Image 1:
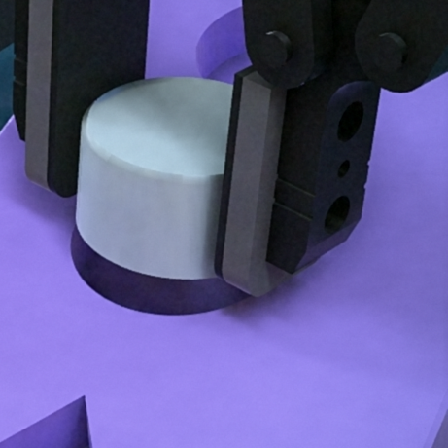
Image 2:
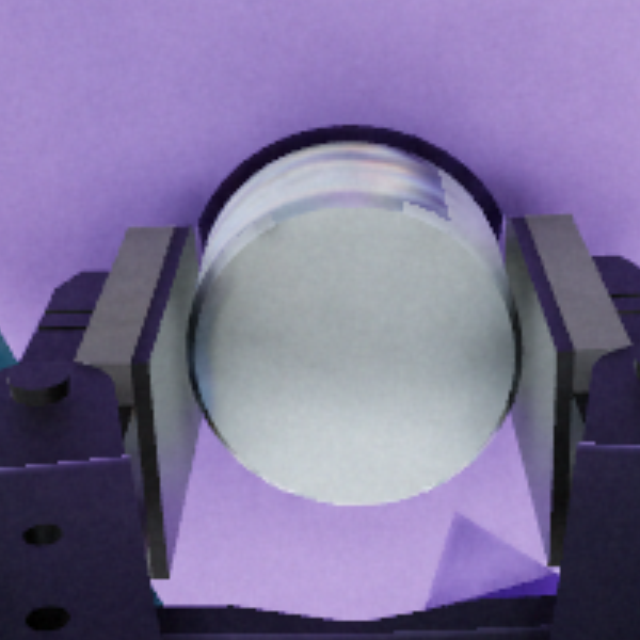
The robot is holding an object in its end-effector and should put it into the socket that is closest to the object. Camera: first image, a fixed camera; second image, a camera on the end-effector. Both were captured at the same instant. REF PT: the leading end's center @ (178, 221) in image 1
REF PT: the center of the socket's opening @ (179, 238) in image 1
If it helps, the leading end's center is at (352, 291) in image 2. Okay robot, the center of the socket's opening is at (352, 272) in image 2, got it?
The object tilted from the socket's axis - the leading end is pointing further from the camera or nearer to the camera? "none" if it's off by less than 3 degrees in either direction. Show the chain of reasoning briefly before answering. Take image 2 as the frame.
If it were straight, the object would be seen about 34° from end-on
It's seen about 23° from end-on
Its rear end leans 34 - 23 = 11° nearer to the camera, so its leading end points further from the camera
=> further

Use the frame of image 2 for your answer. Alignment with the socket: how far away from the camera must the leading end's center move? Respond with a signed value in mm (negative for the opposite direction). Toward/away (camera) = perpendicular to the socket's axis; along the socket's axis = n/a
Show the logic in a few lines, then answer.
Image 2: leading end at (352, 291), socket at (352, 272)
Image 1: leading end at (178, 221), socket at (179, 238)
Let g be the gap along the axis, d the offset away from image 2's camera, and s the offset to the right in image 2
s ≈ -0.1 mm
In image 2 it looks 2.1 mm out along the axis: 0.54 g + 0.84 d = 2.1
In image 1 it looks 2.9 mm out along the axis: 0.76 g - 0.49 d - 0.42 s = 2.9
Solving: g = 3.8 mm, d = 0.1 mm
=> -0.1

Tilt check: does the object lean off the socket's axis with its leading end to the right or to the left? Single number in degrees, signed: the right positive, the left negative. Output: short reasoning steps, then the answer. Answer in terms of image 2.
Leading end at (352, 291)
10 mm back along its center line: (354, 328)
If it were straight, that would be at (355, 343)
The difference has a component of 0.1 px to the left
At about 9.62 px/mm, that's 0.1 / 9.62 = 0.0 mm
Its rear end leans asin(0.0 / 10) = 0° that way
=> 0
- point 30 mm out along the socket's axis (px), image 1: (172, 92)
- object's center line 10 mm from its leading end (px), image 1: (183, 168)
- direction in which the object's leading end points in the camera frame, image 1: [-0.02, 0.86, 0.51]
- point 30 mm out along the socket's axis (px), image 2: (360, 441)
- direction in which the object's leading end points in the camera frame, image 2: [0.00, -0.27, 0.96]
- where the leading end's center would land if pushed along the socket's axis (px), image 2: (352, 272)
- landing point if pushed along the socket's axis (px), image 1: (179, 238)
